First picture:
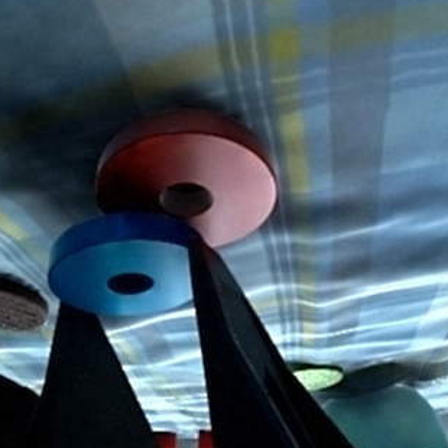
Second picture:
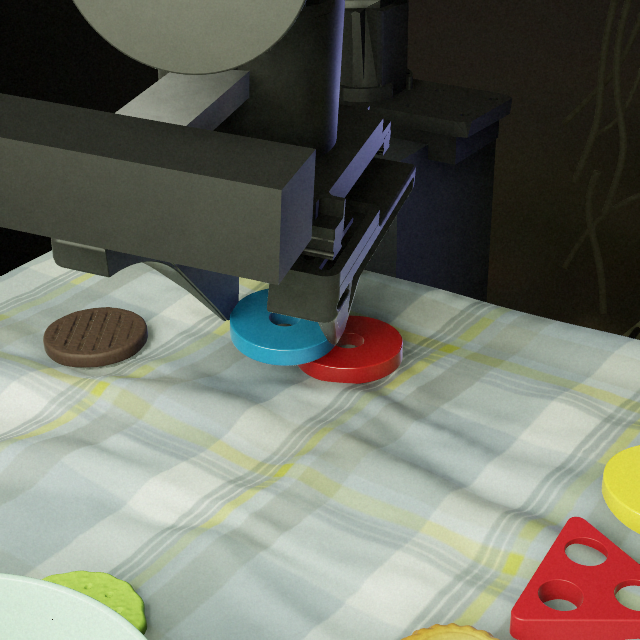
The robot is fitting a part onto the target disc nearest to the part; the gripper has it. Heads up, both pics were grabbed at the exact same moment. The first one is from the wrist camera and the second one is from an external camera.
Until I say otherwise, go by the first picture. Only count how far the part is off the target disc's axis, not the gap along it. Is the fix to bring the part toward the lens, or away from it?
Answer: Toward the lens, 22.4 mm.
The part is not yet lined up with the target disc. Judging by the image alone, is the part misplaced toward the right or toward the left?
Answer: Toward the left
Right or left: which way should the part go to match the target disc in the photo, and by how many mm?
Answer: Right, 14.2 mm
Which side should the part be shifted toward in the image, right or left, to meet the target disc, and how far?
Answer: Right, 14.2 mm
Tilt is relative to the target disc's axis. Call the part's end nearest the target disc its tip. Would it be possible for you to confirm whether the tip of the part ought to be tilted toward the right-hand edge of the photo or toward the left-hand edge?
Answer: It ought to be tilted toward the right-hand edge.
